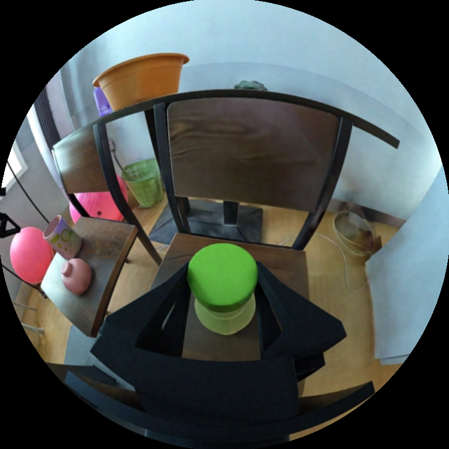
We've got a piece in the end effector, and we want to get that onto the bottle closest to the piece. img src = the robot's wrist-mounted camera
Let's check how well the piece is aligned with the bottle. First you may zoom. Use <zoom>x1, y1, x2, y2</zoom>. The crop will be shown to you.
<zoom>160, 220, 280, 340</zoom>
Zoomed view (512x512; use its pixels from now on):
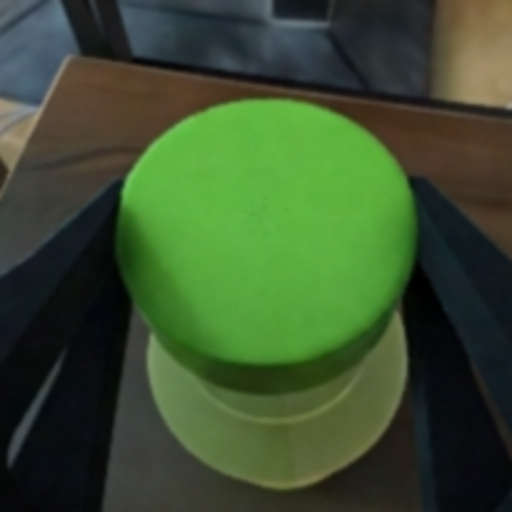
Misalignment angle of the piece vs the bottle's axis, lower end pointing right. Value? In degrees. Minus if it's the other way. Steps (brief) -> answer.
Lower end at (268, 270)
20 mm back along its center line: (265, 222)
If it were straight, that would be at (264, 230)
The difference has a component of 0.7 px right
At about 6.38 px/mm, that's 0.7 / 6.38 = 0.1 mm
Its tail end leans asin(0.1 / 20) = 0° that way
=> 0
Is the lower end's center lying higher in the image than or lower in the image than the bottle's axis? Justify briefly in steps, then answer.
Lower end at (268, 270), bottle at (274, 325)
Gap along the axis ≈ 24.2 mm
Pushed straight on, it lands at (272, 304)
Its miss has a component of 20.4 px toward the top of the picture
Scale that way ≈ 4.36 px/mm
Offset = 20.4 / 4.36 = 4.7 mm
=> Higher
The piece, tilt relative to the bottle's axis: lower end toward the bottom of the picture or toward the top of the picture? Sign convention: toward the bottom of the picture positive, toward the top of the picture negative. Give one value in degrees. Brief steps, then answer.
Lower end at (268, 270)
20 mm back along its center line: (265, 222)
If it were straight, that would be at (264, 230)
The difference has a component of 8.1 px toward the top of the picture
At about 5.78 px/mm, that's 8.1 / 5.78 = 1.4 mm
Its tail end leans asin(1.4 / 20) = 4° that way, so its lower end points toward the bottom of the picture
=> 4
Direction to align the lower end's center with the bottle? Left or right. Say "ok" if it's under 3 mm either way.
ok
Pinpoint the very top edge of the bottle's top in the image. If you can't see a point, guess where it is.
(274, 237)
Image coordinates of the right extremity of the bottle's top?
(372, 322)
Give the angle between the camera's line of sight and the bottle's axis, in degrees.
14°
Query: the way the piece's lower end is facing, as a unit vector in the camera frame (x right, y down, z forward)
[0.02, 0.70, 0.72]
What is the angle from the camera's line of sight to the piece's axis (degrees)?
23°
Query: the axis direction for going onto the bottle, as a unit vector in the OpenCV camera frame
[0.02, 0.65, 0.76]
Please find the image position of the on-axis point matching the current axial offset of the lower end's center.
(271, 294)
